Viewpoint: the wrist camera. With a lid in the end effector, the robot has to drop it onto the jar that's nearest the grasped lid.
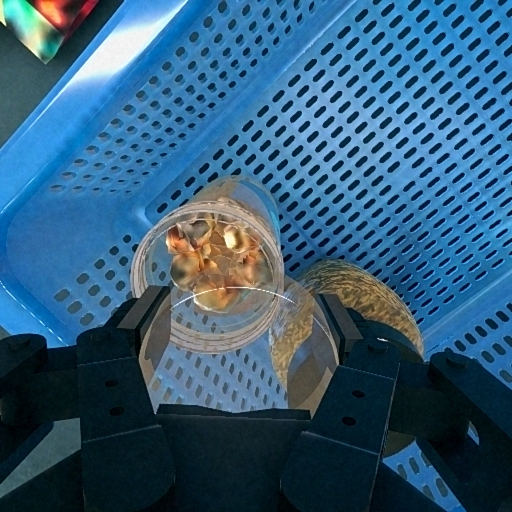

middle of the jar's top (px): (206, 285)
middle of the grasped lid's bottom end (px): (240, 349)
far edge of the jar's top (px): (188, 352)
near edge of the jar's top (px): (225, 211)
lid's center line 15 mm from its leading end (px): (238, 377)
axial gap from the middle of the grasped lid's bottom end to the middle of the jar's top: 26 mm
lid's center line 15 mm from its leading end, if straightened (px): (235, 377)
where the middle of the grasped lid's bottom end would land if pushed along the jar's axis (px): (245, 313)
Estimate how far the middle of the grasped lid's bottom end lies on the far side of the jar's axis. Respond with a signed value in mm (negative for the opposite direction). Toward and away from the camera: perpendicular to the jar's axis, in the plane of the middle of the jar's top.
+6
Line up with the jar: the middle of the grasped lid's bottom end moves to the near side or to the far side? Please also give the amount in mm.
near side, 6 mm
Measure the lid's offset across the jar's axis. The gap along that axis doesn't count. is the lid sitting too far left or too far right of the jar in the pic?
too far right
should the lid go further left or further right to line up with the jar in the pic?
further left
